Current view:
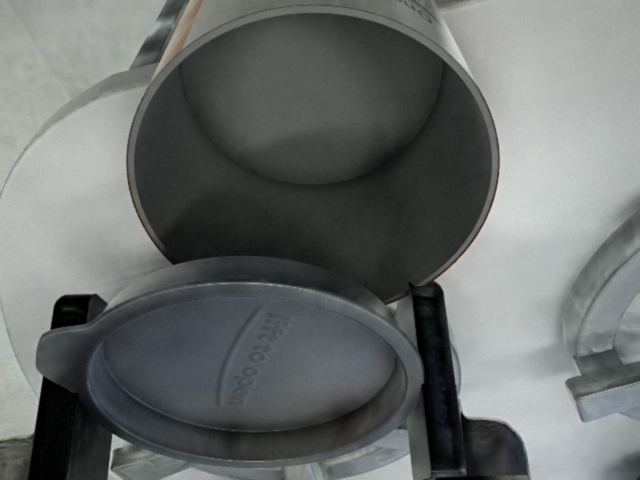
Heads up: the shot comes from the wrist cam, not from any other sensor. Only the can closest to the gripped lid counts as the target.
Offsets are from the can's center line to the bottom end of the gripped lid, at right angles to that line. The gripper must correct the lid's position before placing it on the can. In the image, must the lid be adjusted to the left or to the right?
To the right

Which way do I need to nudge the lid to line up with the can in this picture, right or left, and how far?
Right, 10 mm

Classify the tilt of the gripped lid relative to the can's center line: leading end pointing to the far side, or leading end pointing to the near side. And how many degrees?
Near side, 5°

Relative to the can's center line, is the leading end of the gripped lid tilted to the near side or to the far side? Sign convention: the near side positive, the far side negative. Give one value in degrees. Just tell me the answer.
5

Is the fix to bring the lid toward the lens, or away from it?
Toward the lens, 34 mm.

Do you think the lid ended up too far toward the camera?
No

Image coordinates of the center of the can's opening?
(313, 190)

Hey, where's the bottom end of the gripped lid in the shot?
(252, 358)

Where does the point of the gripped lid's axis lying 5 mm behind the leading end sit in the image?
(251, 380)

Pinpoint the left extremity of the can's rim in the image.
(134, 181)

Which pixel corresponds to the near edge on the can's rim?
(329, 11)

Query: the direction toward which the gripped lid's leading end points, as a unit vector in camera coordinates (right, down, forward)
[-0.03, -0.71, 0.70]

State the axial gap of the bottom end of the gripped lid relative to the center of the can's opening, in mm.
10 mm

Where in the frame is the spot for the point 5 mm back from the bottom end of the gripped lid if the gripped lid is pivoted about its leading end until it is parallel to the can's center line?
(250, 379)

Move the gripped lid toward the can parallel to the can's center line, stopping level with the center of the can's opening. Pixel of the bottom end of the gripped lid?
(255, 321)
